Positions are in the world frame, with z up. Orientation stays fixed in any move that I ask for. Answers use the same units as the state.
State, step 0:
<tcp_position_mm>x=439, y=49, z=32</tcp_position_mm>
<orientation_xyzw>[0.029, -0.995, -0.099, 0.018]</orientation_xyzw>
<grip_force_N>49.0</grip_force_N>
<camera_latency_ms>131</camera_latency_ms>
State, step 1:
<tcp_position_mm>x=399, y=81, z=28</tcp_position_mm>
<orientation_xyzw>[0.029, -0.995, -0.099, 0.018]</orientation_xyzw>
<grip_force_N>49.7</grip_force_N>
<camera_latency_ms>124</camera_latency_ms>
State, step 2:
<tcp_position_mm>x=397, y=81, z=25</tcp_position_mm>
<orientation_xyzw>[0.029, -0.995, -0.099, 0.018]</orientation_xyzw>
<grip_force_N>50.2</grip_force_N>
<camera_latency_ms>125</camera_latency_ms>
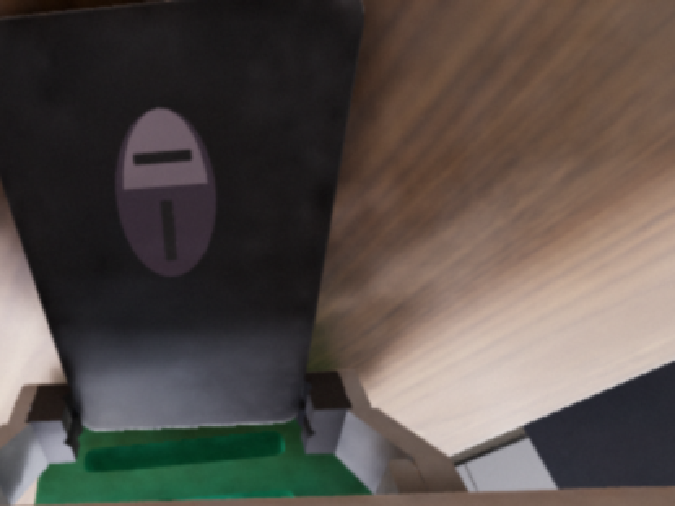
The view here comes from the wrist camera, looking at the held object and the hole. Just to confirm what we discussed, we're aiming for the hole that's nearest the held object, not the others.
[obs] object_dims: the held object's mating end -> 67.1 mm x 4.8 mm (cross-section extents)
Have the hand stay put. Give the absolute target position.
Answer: x=397, y=81, z=25

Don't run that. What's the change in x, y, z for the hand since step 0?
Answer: x=-42, y=32, z=-7
